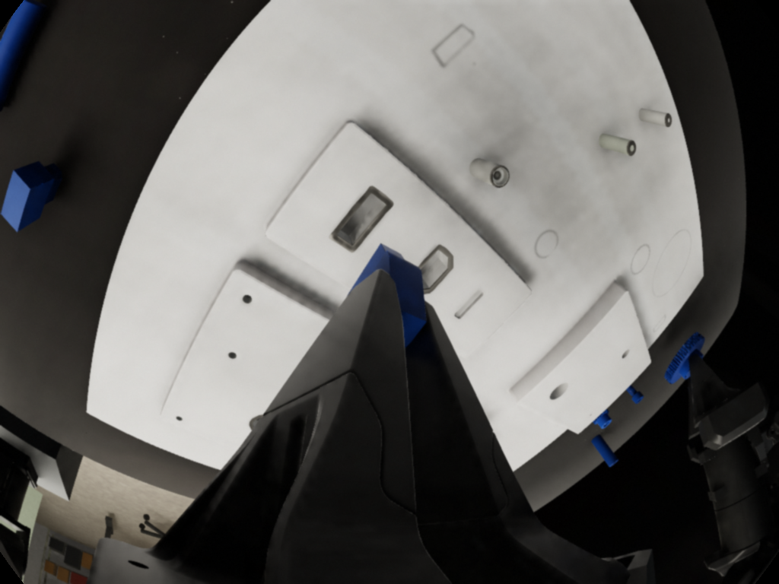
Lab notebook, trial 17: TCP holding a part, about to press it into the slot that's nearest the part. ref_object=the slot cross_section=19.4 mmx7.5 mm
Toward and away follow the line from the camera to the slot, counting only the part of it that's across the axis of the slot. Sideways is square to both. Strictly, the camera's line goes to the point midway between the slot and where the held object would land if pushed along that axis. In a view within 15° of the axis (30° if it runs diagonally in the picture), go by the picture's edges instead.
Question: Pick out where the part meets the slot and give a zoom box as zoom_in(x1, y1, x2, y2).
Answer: zoom_in(260, 130, 450, 320)
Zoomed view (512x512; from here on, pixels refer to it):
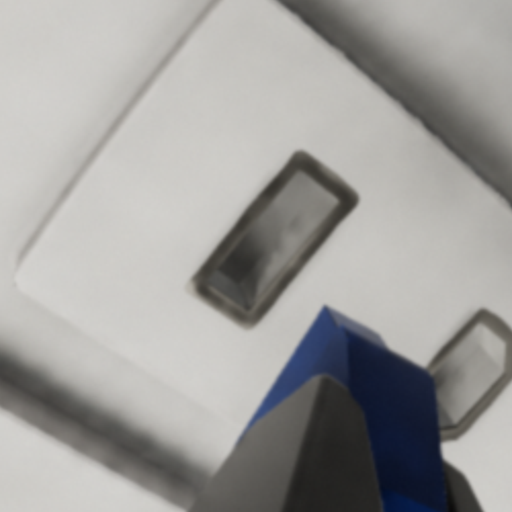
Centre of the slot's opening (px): [273, 242]
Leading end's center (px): [304, 392]
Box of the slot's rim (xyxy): [205, 168, 341, 312]
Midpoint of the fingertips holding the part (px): [339, 444]
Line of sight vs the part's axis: 29°
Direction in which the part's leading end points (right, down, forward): [-0.24, -0.50, 0.84]
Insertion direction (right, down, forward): [-0.24, -0.51, 0.83]
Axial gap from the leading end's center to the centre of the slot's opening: 30 mm
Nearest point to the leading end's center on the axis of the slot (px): [321, 333]
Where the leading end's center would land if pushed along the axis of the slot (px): [260, 289]
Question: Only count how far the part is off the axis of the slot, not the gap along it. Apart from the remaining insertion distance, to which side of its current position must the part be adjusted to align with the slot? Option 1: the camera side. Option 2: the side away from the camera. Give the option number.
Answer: 1
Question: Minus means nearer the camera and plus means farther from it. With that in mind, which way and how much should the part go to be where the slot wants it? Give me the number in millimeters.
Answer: -5 mm
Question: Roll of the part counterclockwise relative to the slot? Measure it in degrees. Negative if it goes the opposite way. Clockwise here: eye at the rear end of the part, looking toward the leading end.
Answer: +8
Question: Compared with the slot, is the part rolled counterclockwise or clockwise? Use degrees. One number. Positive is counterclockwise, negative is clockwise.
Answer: +8
